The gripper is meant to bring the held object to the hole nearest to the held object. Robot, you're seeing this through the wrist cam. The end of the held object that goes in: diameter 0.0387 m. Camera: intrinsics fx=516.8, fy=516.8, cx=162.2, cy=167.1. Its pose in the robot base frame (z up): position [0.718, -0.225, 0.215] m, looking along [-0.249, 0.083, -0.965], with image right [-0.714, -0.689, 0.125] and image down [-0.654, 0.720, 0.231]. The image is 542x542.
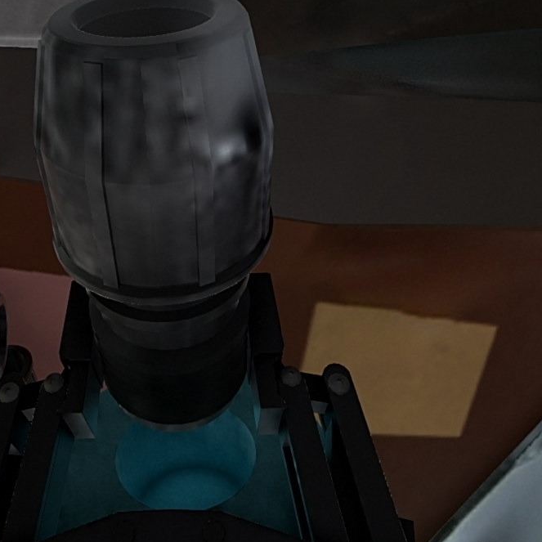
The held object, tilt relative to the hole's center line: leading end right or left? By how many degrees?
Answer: left, 1°
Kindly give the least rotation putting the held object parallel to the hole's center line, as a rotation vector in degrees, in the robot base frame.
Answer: [13, 15, -1]
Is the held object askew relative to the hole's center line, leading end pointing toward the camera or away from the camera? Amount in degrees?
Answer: away, 20°
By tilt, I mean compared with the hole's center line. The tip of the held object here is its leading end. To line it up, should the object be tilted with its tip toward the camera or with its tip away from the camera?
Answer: Tilt it 20° with its tip toward the camera.
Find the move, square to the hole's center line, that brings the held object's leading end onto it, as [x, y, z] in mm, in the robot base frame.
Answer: [0.0, -0.1, -0.6]
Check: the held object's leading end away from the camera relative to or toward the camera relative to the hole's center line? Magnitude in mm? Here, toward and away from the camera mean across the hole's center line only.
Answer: toward, 0.6 mm
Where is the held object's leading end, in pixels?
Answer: (175, 366)
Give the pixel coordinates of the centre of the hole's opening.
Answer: (185, 450)
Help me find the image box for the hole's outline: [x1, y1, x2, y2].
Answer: [115, 401, 255, 512]
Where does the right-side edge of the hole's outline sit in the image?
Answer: (254, 441)
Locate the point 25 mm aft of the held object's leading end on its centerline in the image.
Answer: (169, 304)
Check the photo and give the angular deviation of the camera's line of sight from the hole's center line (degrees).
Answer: 47°
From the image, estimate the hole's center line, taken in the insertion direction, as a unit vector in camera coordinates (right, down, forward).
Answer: [0.11, 0.96, 0.24]
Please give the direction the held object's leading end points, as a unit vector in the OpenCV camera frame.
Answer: [0.07, 0.83, 0.56]
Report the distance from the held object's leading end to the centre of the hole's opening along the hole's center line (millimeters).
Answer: 27.8 mm
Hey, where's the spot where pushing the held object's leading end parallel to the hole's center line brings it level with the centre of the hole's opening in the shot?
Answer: (185, 451)
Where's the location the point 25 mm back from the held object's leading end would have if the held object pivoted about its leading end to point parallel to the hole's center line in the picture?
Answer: (165, 283)
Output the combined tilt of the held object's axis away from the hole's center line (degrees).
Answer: 20°
